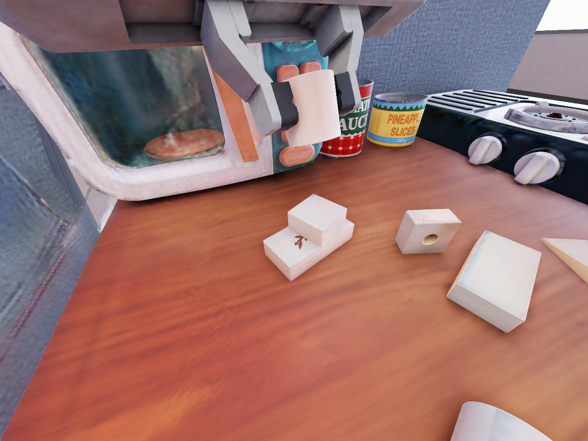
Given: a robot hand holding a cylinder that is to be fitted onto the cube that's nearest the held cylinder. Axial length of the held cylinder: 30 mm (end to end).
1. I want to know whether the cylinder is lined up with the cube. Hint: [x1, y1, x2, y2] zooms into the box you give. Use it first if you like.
[250, 80, 480, 310]
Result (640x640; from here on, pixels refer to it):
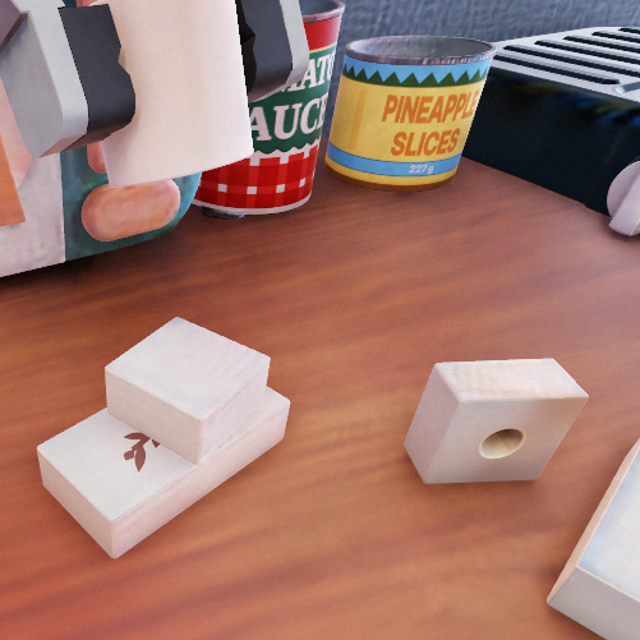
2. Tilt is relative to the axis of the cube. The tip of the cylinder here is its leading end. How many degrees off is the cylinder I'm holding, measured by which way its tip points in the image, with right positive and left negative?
12.5°
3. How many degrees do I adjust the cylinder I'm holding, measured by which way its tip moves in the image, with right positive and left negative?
-12.5°
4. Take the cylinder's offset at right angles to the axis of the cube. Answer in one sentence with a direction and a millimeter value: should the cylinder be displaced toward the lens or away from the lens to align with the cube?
It should be displaced 3 mm toward the lens.
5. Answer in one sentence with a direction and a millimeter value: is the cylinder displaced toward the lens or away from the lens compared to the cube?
It is displaced 3 mm away from the lens.
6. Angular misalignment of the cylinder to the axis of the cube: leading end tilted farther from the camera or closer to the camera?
closer
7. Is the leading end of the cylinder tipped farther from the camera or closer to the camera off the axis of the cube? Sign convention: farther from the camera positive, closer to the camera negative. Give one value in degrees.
-14.7
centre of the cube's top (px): (187, 361)
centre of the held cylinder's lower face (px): (180, 169)
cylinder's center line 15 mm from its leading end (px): (166, 87)
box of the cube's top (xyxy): [101, 314, 273, 420]
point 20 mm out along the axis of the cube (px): (191, 290)
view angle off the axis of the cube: 52.4°
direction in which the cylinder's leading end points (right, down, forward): [0.22, 0.89, 0.40]
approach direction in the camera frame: [0.03, 0.76, 0.65]
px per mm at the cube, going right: 4.1
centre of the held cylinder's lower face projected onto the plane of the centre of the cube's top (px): (174, 353)
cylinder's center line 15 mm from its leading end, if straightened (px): (182, 87)
